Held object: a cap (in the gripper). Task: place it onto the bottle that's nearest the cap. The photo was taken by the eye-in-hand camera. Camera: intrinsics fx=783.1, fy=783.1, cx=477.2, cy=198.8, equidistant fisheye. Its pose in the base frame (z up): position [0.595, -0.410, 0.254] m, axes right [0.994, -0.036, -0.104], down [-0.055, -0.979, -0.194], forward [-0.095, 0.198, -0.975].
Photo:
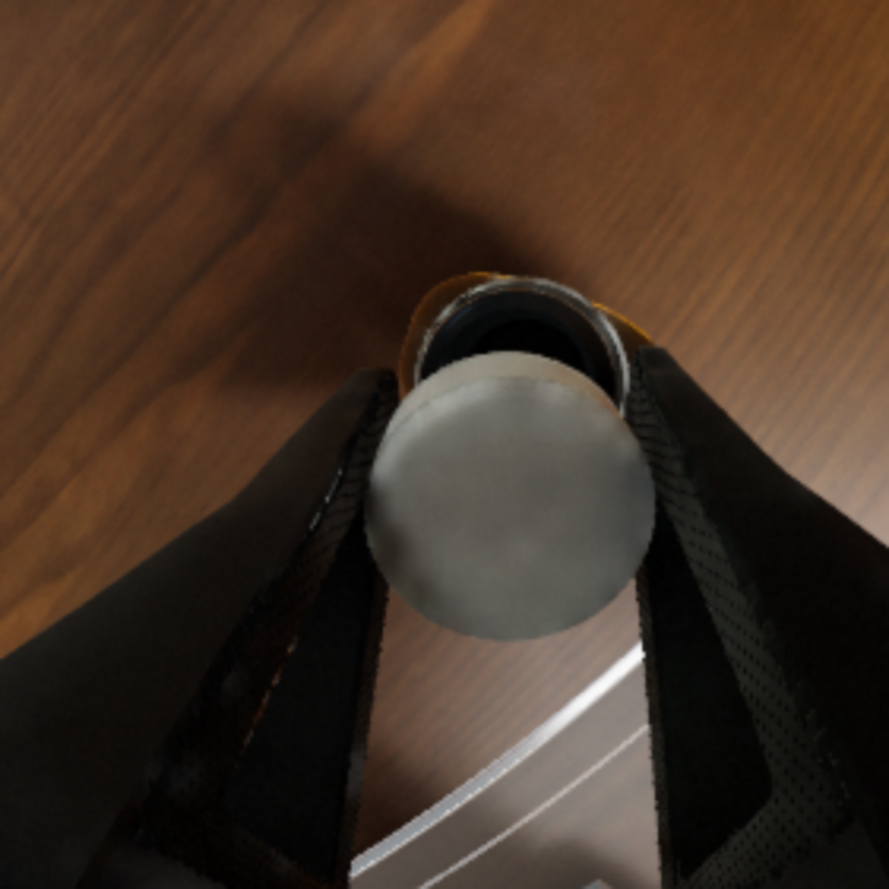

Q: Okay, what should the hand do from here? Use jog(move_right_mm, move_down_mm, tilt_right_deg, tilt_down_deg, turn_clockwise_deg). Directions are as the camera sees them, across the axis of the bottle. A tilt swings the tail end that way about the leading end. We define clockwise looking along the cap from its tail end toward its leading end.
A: jog(0.8, -10.6, -6, -9, 0)

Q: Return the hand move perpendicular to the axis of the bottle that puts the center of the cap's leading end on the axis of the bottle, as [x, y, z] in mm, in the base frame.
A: [1.2, 10.6, 0.0]

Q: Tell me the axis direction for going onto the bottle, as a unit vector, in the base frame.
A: [0.00, 0.00, -1.00]

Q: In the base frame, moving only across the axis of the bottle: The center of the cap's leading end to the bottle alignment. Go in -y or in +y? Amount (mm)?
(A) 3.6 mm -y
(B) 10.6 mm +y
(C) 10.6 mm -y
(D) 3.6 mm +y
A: B

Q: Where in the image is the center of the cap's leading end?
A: [506, 478]

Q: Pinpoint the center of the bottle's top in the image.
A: [515, 387]

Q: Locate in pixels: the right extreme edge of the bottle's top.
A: [617, 386]

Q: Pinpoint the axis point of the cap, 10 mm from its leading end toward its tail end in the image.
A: [509, 507]

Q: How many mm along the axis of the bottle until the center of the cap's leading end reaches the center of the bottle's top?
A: Hard to tell when looking along the axis: roughly 3 to 14 mm. A look from the side would help.

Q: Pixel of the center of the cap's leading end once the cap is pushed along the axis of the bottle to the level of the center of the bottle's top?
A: [509, 472]
